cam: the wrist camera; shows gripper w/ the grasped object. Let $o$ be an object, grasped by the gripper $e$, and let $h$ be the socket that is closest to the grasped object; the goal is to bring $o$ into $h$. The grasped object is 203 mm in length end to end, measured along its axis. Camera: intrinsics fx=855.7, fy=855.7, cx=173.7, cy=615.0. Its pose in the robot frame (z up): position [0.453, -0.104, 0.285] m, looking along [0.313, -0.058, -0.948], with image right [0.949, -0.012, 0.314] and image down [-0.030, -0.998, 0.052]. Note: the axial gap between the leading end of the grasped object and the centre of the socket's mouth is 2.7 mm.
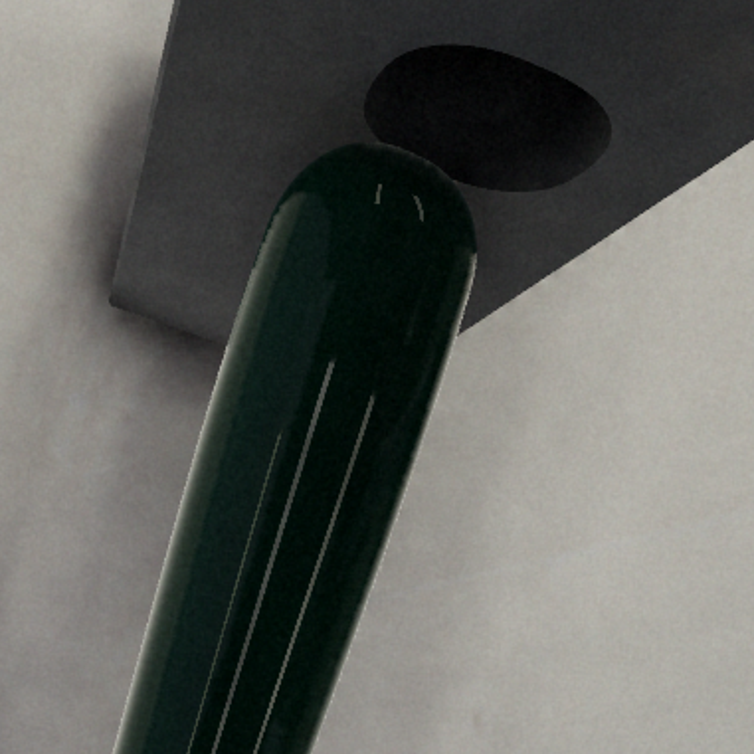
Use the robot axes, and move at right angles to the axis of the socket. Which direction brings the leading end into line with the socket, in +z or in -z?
+z
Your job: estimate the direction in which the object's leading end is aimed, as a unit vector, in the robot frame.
[0.31, 0.95, 0.06]
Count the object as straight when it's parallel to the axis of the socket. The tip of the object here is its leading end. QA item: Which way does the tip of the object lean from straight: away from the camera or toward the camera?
The tip leans 3° toward the camera.
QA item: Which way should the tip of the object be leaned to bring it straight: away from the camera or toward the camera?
The tip should be leaned 3° away from the camera.
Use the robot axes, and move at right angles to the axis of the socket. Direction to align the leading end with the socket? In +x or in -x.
+x
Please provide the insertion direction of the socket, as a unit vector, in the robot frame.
[0.29, 0.96, 0.00]
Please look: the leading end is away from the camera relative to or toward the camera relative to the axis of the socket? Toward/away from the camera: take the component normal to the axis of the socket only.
Away
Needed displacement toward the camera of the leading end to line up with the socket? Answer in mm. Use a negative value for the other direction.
1.2
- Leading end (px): [398, 159]
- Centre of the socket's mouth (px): [483, 126]
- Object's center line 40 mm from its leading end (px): [231, 683]
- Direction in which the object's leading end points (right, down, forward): [0.30, -0.95, -0.02]
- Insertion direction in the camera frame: [0.27, -0.96, 0.04]
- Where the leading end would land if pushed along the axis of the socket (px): [408, 124]
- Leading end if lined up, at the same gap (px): [473, 162]
